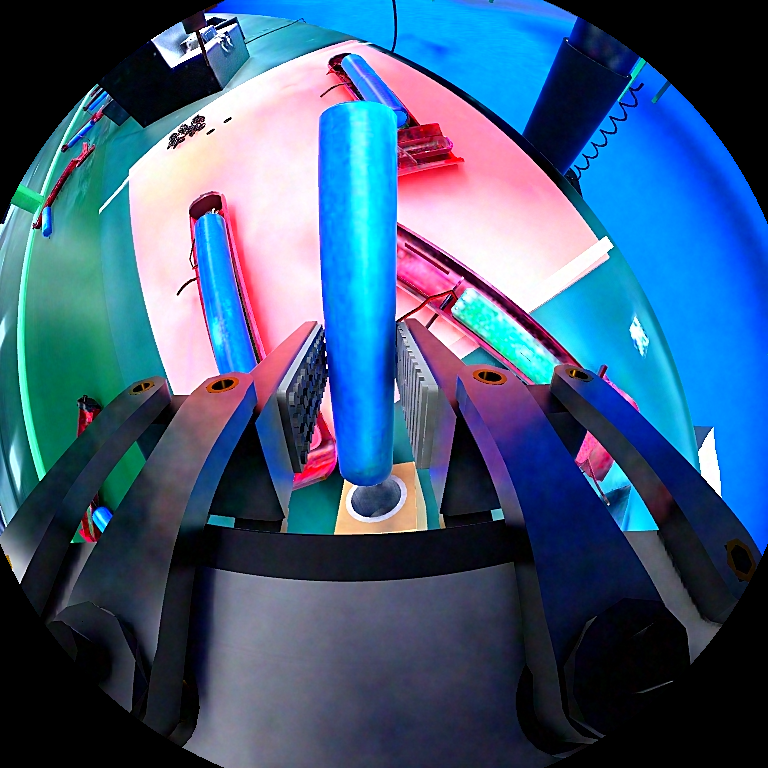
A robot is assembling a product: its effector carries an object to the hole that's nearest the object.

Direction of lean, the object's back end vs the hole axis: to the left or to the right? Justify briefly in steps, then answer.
Leading end at (366, 469)
50 mm back along its center line: (361, 373)
If it were straight, that would be at (329, 376)
The difference has a component of 31.2 px to the right
At about 2.68 px/mm, that's 31.2 / 2.68 = 11.6 mm
Its back end leans asin(11.6 / 50) = 13° that way, so its leading end points to the left
=> right
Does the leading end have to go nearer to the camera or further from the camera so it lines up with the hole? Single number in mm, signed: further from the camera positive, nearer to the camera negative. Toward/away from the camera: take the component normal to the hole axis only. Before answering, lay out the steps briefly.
Leading end at (366, 469), hole at (375, 496)
Gap along the axis ≈ 15.8 mm
Pushed straight in, it lands at (375, 490)
Its miss has a component of 5.6 px further from the camera
Scale that way ≈ 1.47 px/mm
Offset = 5.6 / 1.47 = 3.8 mm
=> -3.8
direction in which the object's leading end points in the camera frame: [0.00, 0.88, 0.48]
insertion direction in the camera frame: [0.24, 0.85, 0.47]
